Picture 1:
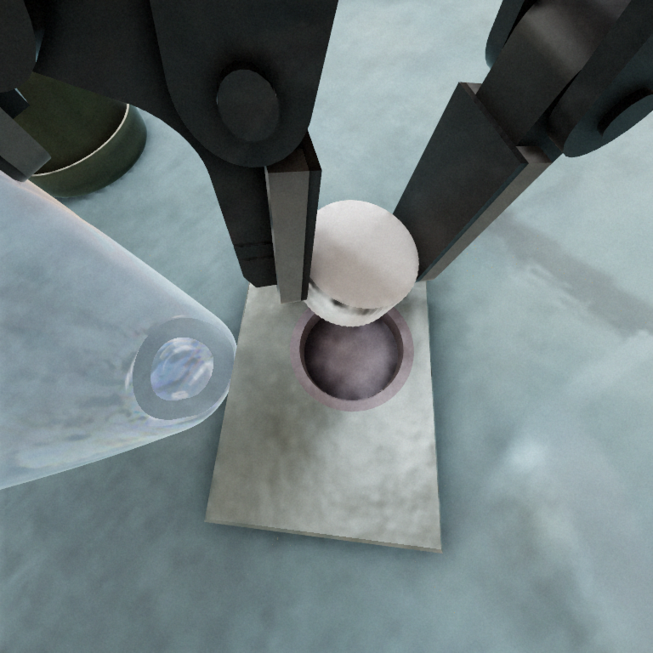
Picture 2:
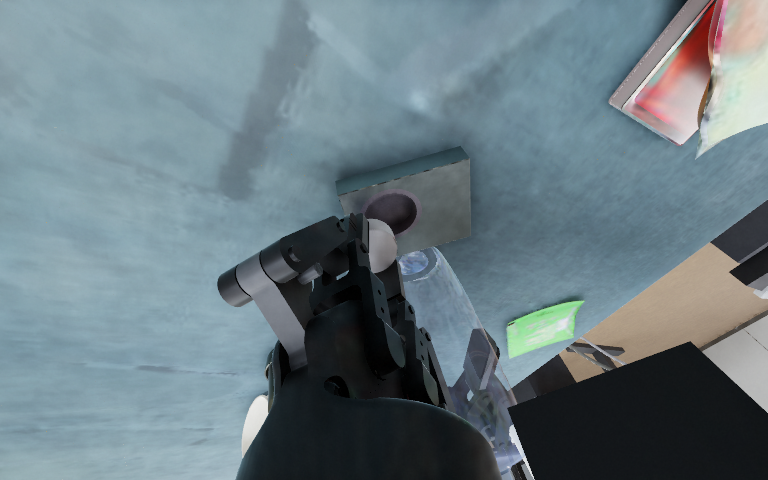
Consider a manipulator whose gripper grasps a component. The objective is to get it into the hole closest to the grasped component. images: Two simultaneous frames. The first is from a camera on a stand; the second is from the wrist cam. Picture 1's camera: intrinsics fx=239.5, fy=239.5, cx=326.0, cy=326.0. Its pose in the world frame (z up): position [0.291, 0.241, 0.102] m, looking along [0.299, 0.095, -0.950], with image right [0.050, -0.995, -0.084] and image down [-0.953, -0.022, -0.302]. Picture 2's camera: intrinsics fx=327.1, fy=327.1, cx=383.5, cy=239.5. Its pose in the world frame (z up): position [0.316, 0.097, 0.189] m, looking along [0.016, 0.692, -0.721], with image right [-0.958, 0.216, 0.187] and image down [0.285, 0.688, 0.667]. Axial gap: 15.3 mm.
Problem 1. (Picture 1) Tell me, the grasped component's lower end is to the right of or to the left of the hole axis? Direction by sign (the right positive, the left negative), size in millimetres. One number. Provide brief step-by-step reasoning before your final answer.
Leading end at (346, 279), hole at (350, 346)
Gap along the axis ≈ 15.3 mm
Pushed straight in, it lands at (346, 299)
Its miss has a component of 4.3 px to the left
Scale that way ≈ 2.77 px/mm
Offset = 4.3 / 2.77 = 1.6 mm
Final answer: -1.6
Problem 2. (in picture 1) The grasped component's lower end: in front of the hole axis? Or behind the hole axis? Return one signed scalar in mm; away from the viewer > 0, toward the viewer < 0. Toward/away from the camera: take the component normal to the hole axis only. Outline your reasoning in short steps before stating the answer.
Picture 1: leading end at (346, 279), hole at (350, 346)
Picture 2: leading end at (369, 240), hole at (390, 215)
Let g be the gap along the axis, d the offset away from picture 1's camera, and s the offset to the right in picture 1
s ≈ -1.6 mm
In picture 1 it looks 21.0 mm out along the axis: 0.22 g + 0.97 d + 0.04 s = 21.0
In picture 2 it looks 10.7 mm out along the axis: 0.64 g - 0.02 d - 0.76 s = 10.7
Solving: g = 15.4 mm, d = 18.2 mm
Final answer: 18.2
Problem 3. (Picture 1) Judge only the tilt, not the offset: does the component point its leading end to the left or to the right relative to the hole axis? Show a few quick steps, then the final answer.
Leading end at (346, 279)
10 mm back along its center line: (355, 262)
If it were straight, that would be at (346, 261)
The difference has a component of 9.3 px to the right
At about 3.66 px/mm, that's 9.3 / 3.66 = 2.5 mm
Its tail end leans asin(2.5 / 10) = 14° that way, so its leading end points to the left
Final answer: left
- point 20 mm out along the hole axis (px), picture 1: (351, 329)
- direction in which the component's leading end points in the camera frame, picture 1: [-0.17, 0.27, 0.95]
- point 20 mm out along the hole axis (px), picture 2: (397, 235)
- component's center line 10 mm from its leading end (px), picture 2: (371, 247)
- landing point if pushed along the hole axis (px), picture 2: (366, 225)
